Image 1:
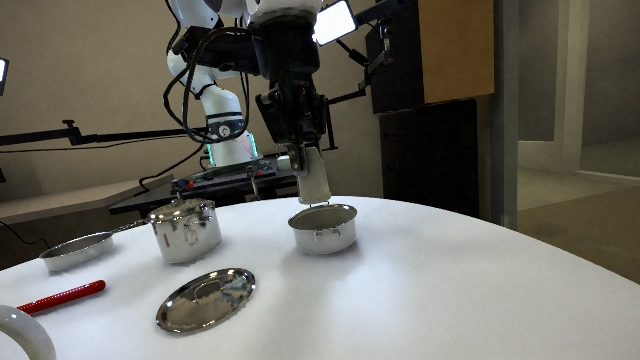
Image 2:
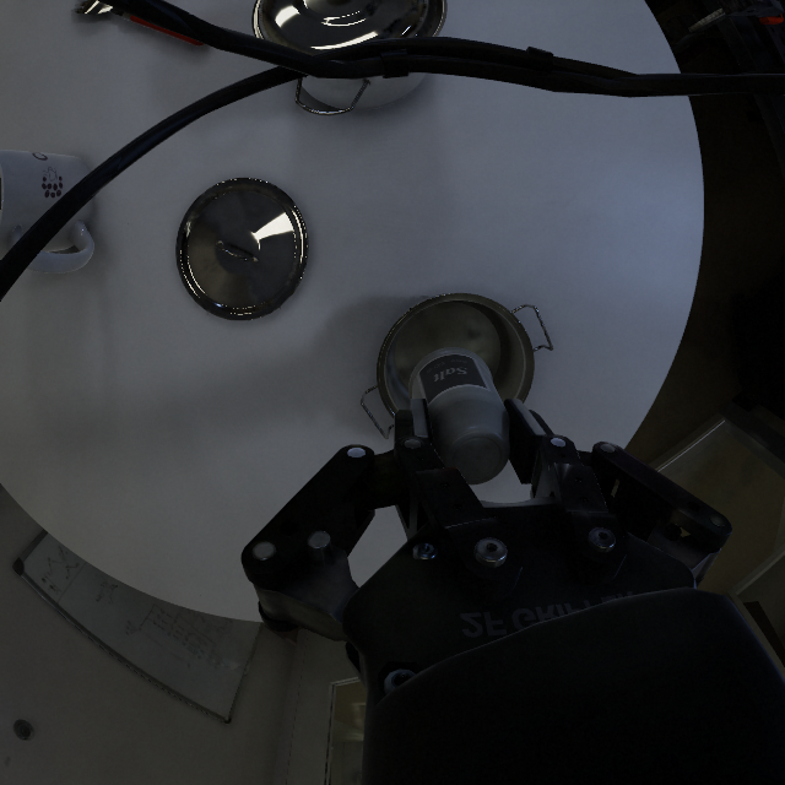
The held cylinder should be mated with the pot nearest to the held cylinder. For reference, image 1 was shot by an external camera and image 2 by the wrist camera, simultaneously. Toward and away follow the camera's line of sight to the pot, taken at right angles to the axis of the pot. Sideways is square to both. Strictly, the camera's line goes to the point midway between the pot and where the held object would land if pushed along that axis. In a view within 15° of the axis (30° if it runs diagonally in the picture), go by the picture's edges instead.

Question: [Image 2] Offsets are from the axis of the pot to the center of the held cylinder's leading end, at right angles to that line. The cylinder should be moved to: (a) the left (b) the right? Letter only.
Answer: b

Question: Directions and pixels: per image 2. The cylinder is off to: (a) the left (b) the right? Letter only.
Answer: a

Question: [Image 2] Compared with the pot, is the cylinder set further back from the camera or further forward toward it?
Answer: Further forward

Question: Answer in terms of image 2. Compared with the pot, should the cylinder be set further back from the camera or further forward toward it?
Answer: Further back
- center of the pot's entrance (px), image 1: (322, 215)
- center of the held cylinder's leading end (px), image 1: (315, 199)
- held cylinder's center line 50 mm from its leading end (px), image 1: (309, 164)
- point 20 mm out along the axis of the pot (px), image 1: (320, 202)
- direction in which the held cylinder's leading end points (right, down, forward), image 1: [0.16, 0.97, 0.21]
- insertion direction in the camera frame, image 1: [0.16, 0.97, 0.20]
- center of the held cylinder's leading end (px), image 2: (450, 387)
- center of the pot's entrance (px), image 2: (457, 374)
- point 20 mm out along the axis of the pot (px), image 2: (463, 386)
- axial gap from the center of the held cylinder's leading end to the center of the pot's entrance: 27.3 mm
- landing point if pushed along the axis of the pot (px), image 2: (443, 369)
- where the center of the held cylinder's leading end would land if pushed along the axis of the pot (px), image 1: (318, 217)
